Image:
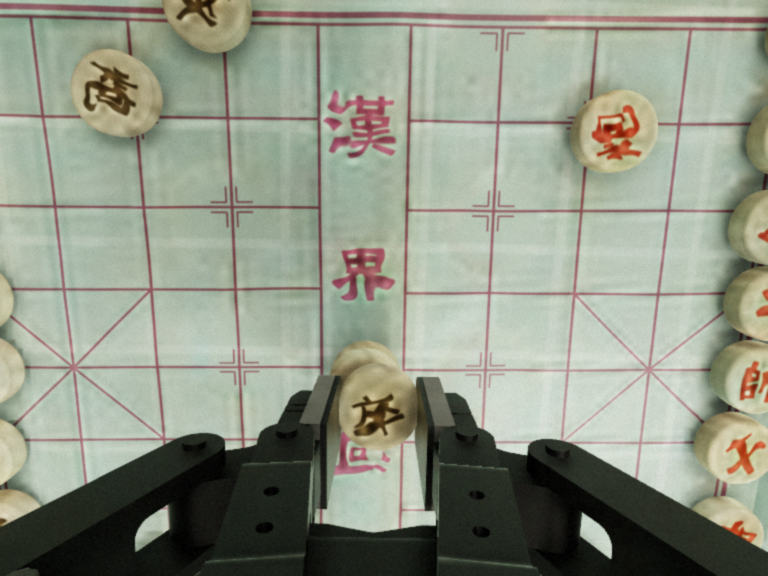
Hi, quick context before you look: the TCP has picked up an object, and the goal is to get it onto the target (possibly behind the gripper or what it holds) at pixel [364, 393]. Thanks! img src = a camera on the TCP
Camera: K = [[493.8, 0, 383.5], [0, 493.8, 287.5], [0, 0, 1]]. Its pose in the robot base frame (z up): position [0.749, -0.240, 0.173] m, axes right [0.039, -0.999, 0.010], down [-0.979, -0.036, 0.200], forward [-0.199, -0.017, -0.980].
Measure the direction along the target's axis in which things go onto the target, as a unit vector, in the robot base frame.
[0.00, 0.00, -1.00]

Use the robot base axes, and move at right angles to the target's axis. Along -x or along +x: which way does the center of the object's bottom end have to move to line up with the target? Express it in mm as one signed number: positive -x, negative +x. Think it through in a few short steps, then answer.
Move right ≈ -4.5 mm, along [0.00, -1.00, 0.00]
Move farther from the camera ≈ -0.4 mm, along [-1.00, 0.00, 0.00]
x: -4.5 × 0.0 + -0.4 × -1.0 = 0.4 mm
Final answer: -0.4

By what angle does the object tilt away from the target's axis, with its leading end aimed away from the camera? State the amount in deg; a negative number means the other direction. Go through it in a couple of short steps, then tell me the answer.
Leading end at [378, 401]
10 mm back along its center line: [378, 410]
If it were straight, that would be at [378, 415]
The difference has a component of 4.9 px closer to the camera
At about 3.14 px/mm, that's 4.9 / 3.14 = 1.6 mm
Its back end leans asin(1.6 / 10) = 9° that way, so its leading end points farther from the camera
Final answer: +9

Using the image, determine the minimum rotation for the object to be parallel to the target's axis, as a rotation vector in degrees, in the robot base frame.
[1, -9, 0]

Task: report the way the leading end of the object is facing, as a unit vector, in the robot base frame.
[-0.16, -0.01, -0.99]
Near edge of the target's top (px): [365, 356]
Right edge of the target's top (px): [403, 394]
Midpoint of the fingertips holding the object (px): [378, 415]
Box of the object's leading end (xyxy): [339, 362, 417, 439]
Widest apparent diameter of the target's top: 77 px
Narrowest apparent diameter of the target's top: 70 px
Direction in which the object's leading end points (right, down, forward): [0.00, -0.04, 1.00]
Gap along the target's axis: 4.8 mm
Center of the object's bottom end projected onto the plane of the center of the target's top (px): [378, 394]
